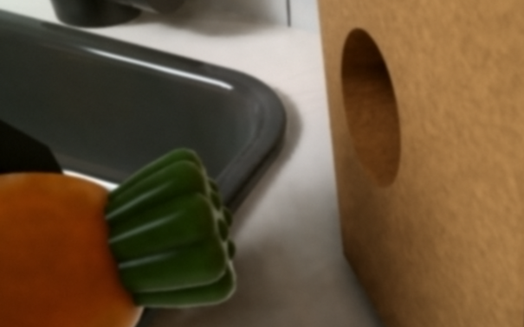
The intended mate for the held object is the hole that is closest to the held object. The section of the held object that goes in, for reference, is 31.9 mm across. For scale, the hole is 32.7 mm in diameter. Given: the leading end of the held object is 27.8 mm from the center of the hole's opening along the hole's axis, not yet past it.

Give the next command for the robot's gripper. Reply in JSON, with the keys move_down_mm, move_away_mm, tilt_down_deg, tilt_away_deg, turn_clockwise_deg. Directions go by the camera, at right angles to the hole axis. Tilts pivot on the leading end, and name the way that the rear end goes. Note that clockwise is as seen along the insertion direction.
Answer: {"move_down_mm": -15.1, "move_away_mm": -14.6, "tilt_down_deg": -4, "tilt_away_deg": -2, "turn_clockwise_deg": 0}
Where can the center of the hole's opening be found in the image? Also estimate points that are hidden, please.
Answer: [367, 109]
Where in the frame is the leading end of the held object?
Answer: [232, 215]
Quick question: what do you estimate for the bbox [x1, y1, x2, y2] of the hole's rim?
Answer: [341, 28, 400, 188]
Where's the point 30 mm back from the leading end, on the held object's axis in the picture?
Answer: [49, 273]
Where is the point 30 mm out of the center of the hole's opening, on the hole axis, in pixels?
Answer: [203, 138]
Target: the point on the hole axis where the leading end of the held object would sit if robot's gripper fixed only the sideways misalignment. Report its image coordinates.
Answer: [217, 136]
